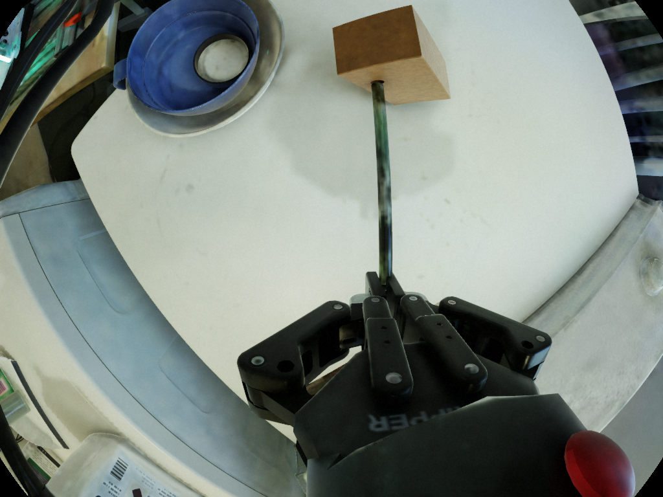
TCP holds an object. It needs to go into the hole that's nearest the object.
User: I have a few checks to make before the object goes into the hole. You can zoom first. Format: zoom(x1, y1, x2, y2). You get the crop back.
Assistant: zoom(320, 50, 420, 150)
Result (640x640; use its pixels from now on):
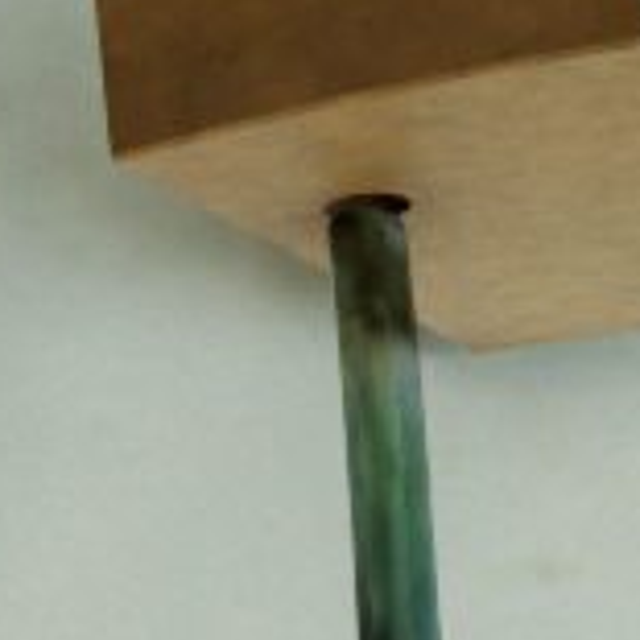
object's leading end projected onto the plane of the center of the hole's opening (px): [364, 213]
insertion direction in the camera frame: [-0.08, -0.96, -0.26]

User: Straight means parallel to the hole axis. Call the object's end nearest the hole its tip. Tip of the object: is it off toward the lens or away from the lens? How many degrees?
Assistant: Away from the lens, 12°
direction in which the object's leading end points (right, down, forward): [-0.02, -1.00, -0.06]

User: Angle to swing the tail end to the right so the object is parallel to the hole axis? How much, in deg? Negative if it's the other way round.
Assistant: 1
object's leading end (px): [365, 219]
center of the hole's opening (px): [367, 207]
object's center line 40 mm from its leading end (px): [391, 560]
